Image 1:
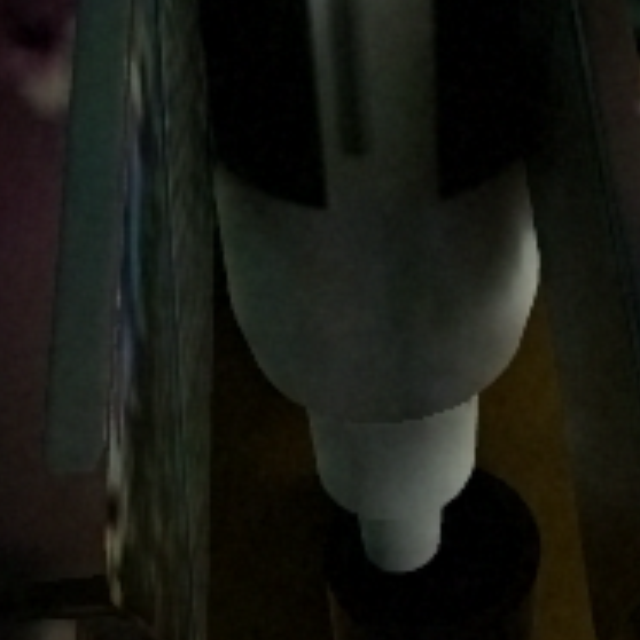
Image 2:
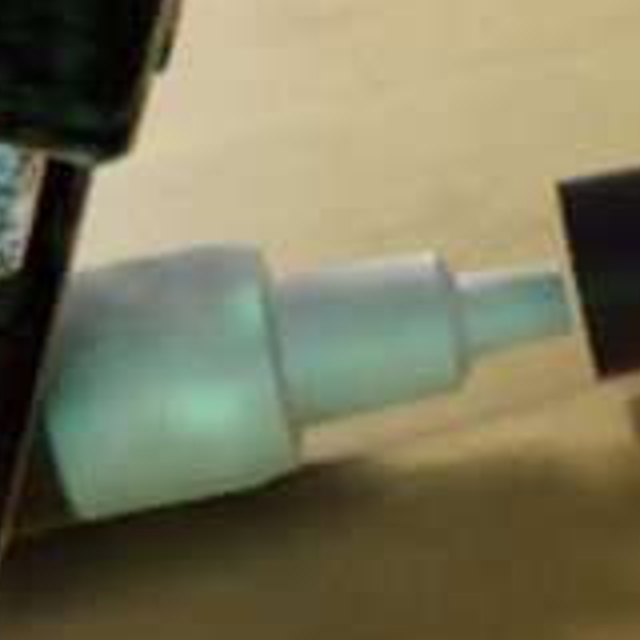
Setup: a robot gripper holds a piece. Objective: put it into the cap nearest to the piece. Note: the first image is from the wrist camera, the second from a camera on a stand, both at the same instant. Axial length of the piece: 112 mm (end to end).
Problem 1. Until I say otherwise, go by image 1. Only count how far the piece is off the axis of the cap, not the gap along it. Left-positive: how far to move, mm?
-2 mm

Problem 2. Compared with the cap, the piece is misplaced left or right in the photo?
Left

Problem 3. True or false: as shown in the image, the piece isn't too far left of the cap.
False
